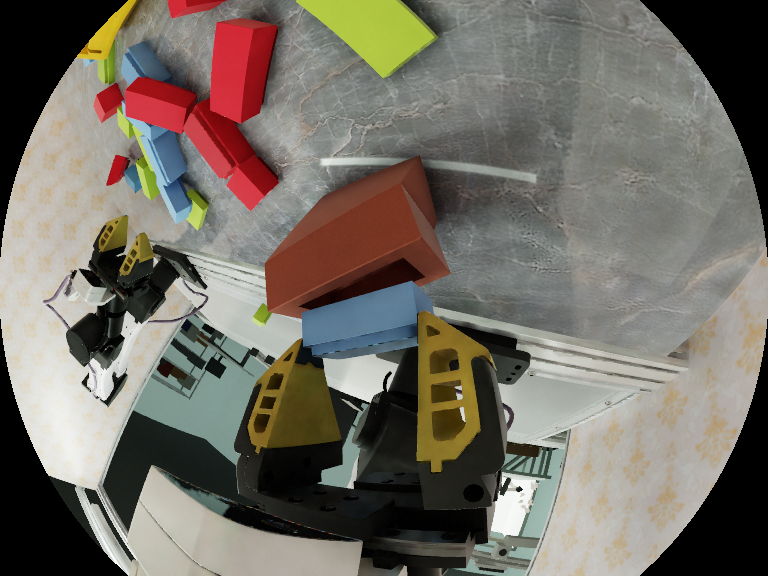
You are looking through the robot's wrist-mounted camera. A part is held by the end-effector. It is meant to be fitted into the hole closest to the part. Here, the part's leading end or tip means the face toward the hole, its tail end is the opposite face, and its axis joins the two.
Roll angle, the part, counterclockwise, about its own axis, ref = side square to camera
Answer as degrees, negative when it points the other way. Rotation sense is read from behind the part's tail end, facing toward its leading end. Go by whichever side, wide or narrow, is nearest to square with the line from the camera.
27.5
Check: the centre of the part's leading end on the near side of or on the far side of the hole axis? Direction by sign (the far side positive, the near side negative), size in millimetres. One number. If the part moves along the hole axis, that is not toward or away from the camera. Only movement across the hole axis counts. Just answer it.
0.3
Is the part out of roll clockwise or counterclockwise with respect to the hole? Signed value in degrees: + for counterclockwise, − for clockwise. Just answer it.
-1.7
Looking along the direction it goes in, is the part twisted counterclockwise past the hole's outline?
No.
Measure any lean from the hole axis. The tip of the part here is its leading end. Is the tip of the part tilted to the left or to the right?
The tip is tilted to the right.
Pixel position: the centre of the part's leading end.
(366, 305)
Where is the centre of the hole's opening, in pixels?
(361, 291)
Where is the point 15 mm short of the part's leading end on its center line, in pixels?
(368, 333)
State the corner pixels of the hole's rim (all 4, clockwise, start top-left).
(298, 306), (403, 257), (425, 276), (333, 315)
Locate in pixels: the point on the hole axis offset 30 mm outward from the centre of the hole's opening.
(374, 345)
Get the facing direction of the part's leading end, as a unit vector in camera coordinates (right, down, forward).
[-0.12, -0.92, 0.37]
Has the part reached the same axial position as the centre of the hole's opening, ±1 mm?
no
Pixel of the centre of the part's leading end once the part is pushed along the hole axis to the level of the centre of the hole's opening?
(362, 291)
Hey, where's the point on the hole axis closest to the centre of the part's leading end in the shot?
(365, 305)
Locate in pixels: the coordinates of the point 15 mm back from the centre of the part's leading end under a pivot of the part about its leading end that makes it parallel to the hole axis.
(372, 332)
